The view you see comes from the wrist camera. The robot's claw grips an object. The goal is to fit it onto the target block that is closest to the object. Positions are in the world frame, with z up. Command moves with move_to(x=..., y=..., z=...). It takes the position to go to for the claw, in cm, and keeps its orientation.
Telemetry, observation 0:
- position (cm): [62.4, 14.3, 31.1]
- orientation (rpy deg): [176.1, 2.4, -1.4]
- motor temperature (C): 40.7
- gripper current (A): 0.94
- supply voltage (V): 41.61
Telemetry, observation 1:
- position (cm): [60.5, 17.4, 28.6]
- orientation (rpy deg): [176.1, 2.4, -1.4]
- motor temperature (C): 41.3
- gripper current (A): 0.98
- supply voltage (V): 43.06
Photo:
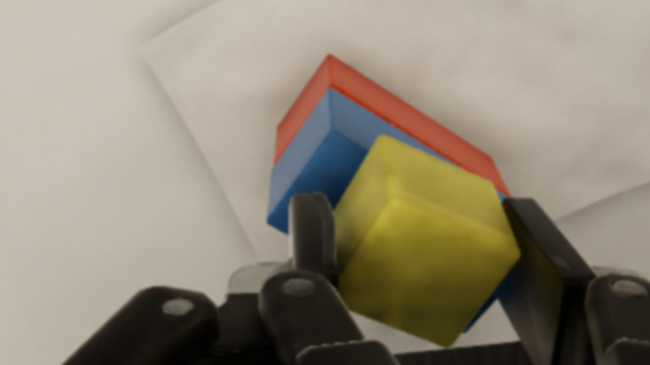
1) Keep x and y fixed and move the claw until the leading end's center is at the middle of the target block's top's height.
move_to(x=60.5, y=17.4, z=28.4)

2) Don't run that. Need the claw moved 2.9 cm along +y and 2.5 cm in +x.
move_to(x=63.0, y=20.3, z=28.6)

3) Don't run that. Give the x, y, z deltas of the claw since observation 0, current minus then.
[-1.9, 3.1, -2.5]
